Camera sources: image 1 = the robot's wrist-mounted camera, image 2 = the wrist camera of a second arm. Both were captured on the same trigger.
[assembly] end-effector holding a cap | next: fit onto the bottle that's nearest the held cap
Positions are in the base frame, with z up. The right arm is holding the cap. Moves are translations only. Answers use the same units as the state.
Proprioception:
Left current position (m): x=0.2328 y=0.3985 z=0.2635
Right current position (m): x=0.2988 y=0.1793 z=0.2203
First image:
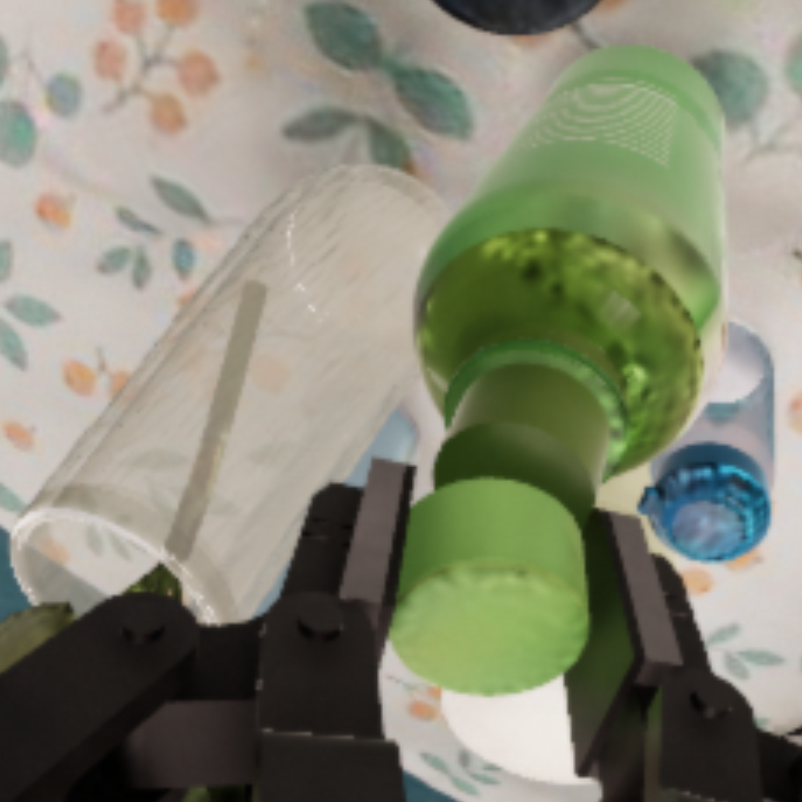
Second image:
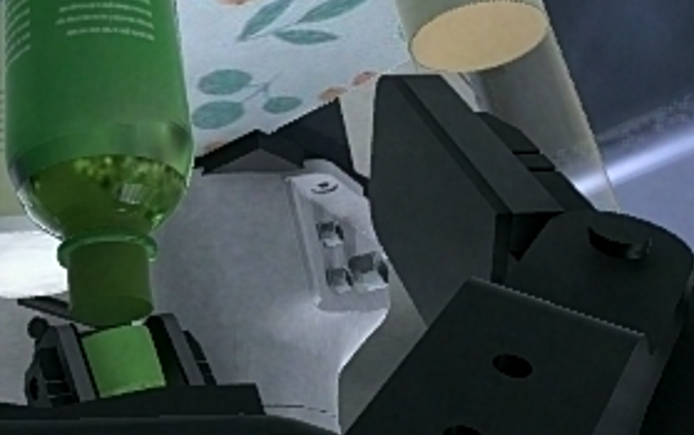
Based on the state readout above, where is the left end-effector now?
x=0.2328 y=0.3985 z=0.2635
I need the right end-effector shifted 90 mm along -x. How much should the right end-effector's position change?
x=-0.0900 y=0.0000 z=0.0000
